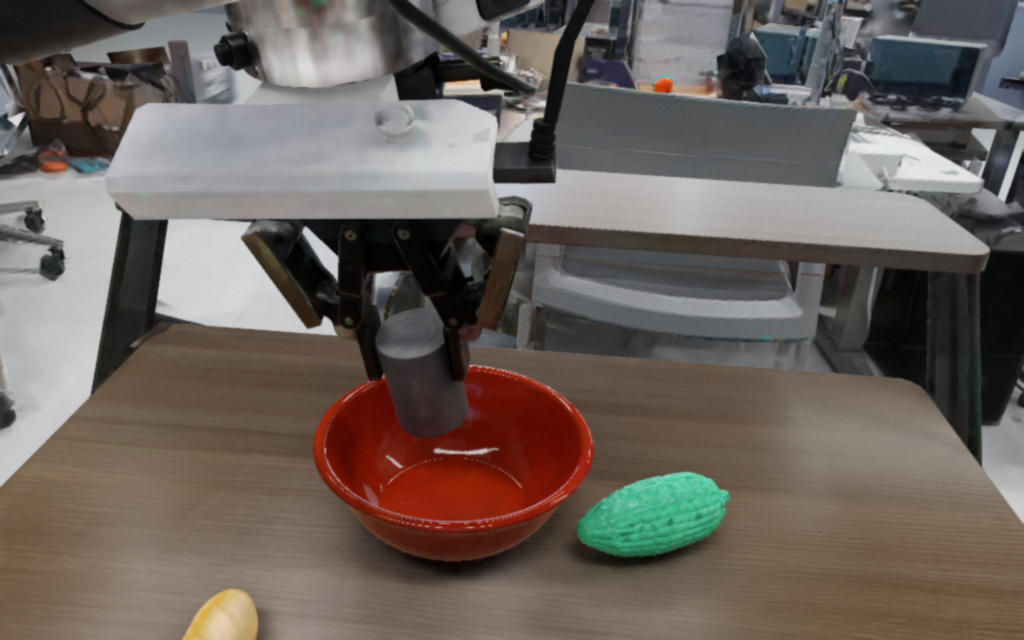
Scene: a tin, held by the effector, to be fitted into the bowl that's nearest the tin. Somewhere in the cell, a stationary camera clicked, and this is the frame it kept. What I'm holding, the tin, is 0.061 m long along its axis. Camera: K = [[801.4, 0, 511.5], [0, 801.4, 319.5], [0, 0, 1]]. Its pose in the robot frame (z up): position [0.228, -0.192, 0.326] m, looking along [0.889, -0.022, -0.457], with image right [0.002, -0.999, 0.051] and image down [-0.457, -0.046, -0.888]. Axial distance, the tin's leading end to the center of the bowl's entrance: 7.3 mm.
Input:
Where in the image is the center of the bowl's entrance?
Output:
[455, 432]
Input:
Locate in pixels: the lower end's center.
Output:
[433, 412]
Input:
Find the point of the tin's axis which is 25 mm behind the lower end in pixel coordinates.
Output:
[425, 380]
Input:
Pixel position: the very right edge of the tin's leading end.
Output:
[469, 407]
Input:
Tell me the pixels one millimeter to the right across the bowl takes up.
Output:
1.7
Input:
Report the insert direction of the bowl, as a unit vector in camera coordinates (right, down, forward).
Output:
[-0.05, 0.89, 0.46]
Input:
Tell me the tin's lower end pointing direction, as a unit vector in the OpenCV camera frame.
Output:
[0.12, 0.78, 0.61]
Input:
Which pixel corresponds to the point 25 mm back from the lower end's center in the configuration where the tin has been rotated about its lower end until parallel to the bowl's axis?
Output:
[433, 375]
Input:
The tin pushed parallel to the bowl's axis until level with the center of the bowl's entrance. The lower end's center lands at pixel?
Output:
[433, 422]
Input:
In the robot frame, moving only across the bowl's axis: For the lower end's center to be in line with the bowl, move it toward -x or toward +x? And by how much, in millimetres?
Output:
10 mm -x
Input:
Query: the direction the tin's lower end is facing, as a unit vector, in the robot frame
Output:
[0.18, -0.17, -0.97]
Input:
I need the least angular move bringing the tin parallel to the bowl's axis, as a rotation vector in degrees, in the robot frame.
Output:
[10, 11, 0]
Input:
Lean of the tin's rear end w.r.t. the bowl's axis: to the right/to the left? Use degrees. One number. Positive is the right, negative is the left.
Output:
-10
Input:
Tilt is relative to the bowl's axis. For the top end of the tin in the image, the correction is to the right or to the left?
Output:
right
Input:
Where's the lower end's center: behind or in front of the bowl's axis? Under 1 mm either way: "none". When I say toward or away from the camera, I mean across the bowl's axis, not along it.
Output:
behind
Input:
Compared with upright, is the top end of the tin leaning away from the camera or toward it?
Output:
toward
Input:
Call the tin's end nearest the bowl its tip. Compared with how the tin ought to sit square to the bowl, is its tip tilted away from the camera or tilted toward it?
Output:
Away from the camera
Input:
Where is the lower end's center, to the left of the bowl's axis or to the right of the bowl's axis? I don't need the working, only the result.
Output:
left
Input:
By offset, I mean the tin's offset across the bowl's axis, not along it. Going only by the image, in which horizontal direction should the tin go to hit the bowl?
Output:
Rightward
